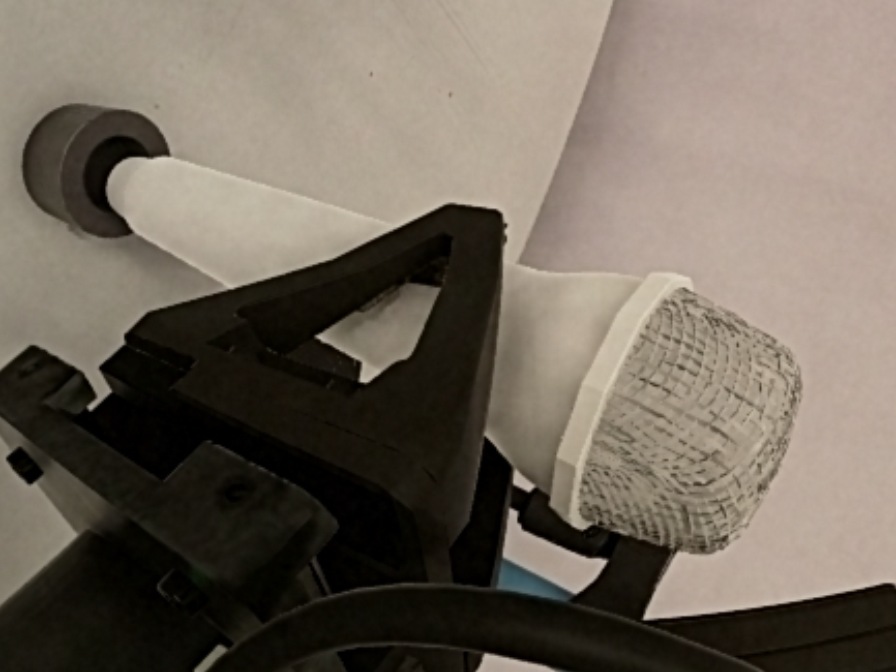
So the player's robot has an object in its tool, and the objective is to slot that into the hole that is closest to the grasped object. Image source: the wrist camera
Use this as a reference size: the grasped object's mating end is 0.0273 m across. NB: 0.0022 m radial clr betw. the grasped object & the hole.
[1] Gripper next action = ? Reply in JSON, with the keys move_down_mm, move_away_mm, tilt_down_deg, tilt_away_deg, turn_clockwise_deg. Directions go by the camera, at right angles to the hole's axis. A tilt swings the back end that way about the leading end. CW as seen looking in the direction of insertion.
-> {"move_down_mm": -2.7, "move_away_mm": -5.6, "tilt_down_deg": -3, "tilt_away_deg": 4, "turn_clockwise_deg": 0}

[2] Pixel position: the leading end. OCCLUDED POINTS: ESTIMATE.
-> (132, 186)

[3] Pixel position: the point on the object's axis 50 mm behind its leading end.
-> (199, 215)

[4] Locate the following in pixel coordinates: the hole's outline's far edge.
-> (149, 184)

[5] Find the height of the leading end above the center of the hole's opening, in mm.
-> 3.6 mm

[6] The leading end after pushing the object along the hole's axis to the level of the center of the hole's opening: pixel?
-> (127, 184)

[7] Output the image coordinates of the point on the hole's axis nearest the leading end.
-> (123, 176)
